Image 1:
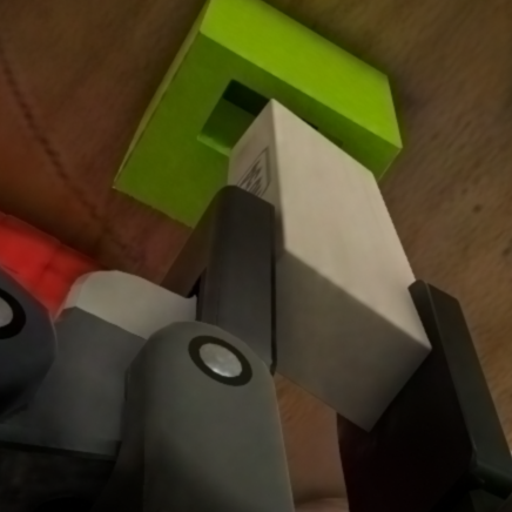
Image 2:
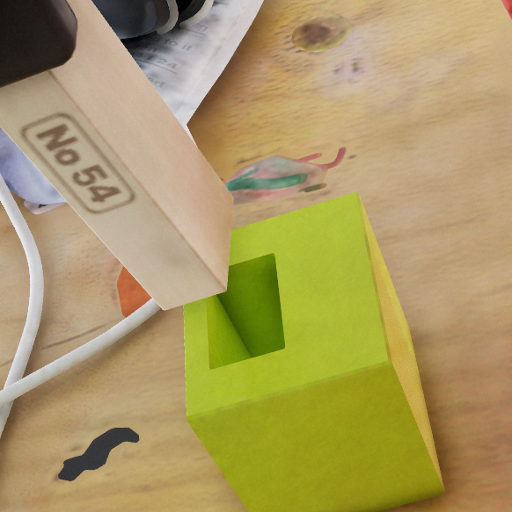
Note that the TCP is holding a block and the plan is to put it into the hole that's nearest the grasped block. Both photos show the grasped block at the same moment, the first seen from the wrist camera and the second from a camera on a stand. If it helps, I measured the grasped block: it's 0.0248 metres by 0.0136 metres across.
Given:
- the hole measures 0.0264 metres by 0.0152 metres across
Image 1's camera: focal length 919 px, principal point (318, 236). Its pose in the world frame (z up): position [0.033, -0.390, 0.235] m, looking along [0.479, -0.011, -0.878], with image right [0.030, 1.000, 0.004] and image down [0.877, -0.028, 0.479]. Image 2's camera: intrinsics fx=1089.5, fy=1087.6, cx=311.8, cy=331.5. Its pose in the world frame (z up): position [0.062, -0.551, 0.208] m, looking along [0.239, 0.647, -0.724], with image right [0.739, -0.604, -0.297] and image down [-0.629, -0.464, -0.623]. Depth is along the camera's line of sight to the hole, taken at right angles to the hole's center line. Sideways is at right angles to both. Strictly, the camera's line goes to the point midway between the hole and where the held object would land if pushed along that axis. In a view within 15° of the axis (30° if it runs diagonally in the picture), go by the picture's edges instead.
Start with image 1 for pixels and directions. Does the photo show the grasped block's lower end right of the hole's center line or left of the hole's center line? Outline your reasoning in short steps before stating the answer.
Leading end at (301, 163), hole at (270, 140)
Gap along the axis ≈ 12.5 mm
Pushed straight in, it lands at (302, 138)
Its miss has a component of 32.0 px right
Scale that way ≈ 4.88 px/mm
Offset = 32.0 / 4.88 = 6.6 mm
Answer: right
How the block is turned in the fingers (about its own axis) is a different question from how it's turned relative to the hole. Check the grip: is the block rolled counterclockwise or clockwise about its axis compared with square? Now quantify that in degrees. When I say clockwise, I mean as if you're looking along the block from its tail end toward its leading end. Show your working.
Across its leading end, its midline runs from (280, 189) to (323, 135)
Square in the fingers, that would run from (283, 192) to (320, 133)
So it's rolled about 7° clockwise
Answer: clockwise, 7°
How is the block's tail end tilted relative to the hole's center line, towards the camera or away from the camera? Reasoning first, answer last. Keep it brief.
If it were straight, the block would be seen about 24° from end-on
It's seen about 17° from end-on
Its tail end leans 24 - 17 = 7° towards the camera, so its leading end points away from the camera
Answer: towards
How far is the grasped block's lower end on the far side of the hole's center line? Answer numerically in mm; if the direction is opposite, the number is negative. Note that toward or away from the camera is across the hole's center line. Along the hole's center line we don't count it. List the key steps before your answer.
Image 1: leading end at (301, 163), hole at (270, 140)
Image 2: leading end at (200, 253), hole at (243, 309)
Let g be the gap along the axis, d the offset away from image 1's camera, and s the offset to the right in image 1
s ≈ 6.6 mm
In image 1 it looks 3.6 mm out along the axis: 0.39 g + 0.92 d - 0.04 s = 3.6
In image 2 it looks 13.4 mm out along the axis: 0.72 g + 0.12 d + 0.68 s = 13.4
Solving: g = 12.6 mm, d = -1.1 mm
Answer: -1.1
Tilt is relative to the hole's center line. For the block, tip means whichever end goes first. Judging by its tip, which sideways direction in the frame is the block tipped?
Left
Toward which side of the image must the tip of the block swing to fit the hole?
Right
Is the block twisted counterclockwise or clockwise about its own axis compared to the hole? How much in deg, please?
clockwise, 7°
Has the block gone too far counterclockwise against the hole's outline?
No
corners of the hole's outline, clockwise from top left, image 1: (231, 78), (344, 142), (306, 199), (195, 138)
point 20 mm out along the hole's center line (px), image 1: (265, 182)
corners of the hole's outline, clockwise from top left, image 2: (204, 273), (274, 252), (285, 348), (209, 370)
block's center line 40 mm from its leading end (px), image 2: (80, 103)
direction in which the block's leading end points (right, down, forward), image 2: [0.42, 0.57, 0.70]
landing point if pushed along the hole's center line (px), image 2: (223, 295)
